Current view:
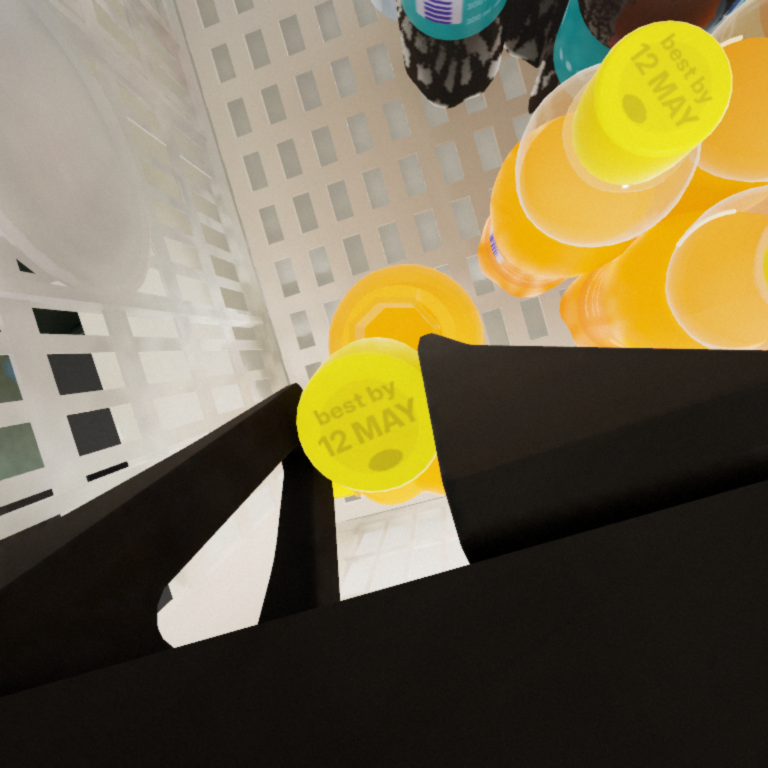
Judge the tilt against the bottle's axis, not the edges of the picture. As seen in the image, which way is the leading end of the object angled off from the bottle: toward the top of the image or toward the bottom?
top
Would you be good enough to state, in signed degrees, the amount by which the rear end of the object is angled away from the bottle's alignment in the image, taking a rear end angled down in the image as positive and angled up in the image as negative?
+9.7°
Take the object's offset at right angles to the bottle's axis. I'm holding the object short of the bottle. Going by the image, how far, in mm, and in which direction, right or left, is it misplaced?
2.6 mm, left
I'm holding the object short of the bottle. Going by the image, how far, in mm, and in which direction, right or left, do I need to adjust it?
2.6 mm, right
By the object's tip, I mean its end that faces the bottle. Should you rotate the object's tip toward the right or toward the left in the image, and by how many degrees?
Toward the right, 2.6°
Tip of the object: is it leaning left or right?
Left.
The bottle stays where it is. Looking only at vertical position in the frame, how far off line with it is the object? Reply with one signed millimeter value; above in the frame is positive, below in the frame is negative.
-12.5 mm
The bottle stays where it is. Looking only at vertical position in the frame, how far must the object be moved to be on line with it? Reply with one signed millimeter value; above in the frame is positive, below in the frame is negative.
+12.5 mm
